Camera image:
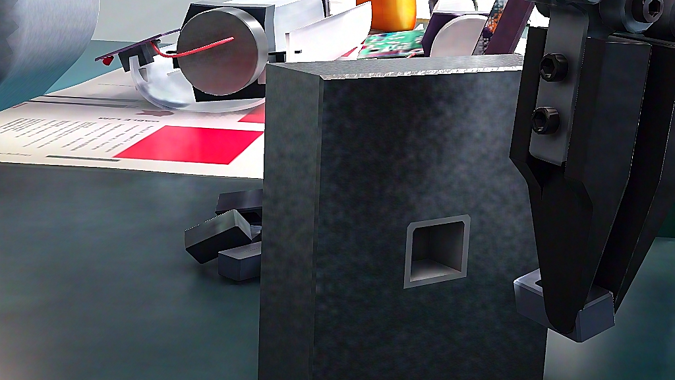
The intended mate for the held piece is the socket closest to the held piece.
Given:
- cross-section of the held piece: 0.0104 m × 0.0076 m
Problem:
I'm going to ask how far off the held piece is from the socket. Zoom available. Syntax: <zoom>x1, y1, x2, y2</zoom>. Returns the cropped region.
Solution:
<zoom>360, 60, 670, 370</zoom>
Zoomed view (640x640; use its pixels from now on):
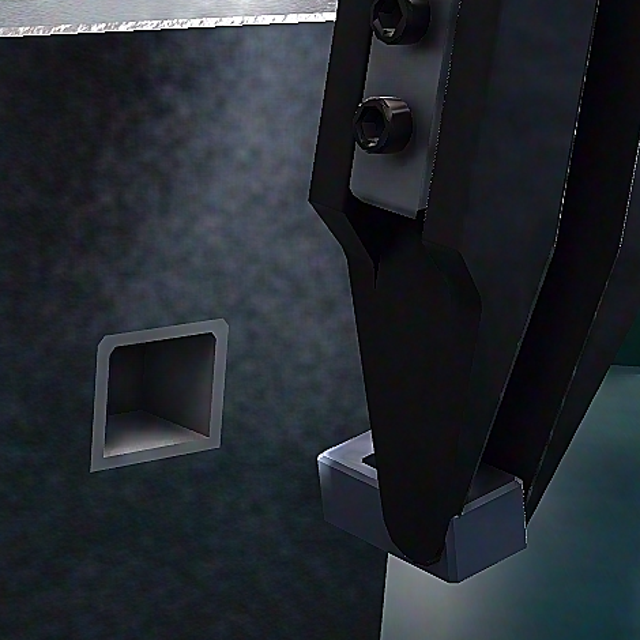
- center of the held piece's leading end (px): [354, 468]
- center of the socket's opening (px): [160, 393]
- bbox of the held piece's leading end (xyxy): [313, 418, 395, 518]
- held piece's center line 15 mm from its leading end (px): [456, 515]
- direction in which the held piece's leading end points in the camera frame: [-0.52, -0.24, 0.82]
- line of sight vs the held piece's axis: 47°
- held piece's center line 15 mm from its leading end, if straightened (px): [463, 511]
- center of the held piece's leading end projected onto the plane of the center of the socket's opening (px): [228, 418]
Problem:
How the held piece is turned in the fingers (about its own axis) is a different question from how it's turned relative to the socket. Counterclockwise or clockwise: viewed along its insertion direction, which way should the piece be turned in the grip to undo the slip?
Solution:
It should be turned clockwise in the grip.
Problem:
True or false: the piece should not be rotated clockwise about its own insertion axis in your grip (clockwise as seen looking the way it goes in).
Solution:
False
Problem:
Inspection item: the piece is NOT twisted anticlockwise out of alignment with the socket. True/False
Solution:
False
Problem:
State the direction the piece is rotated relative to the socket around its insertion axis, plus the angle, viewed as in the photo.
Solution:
counterclockwise, 14°
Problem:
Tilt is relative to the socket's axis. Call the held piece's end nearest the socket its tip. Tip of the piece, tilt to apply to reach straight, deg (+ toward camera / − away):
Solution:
2°
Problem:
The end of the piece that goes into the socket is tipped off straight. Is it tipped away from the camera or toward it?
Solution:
away
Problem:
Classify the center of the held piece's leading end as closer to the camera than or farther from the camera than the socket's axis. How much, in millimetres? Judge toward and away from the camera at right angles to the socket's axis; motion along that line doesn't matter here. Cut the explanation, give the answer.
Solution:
farther, 11.0 mm
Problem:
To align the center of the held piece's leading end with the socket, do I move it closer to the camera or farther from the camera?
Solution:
closer
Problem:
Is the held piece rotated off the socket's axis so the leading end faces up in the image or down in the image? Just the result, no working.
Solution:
up
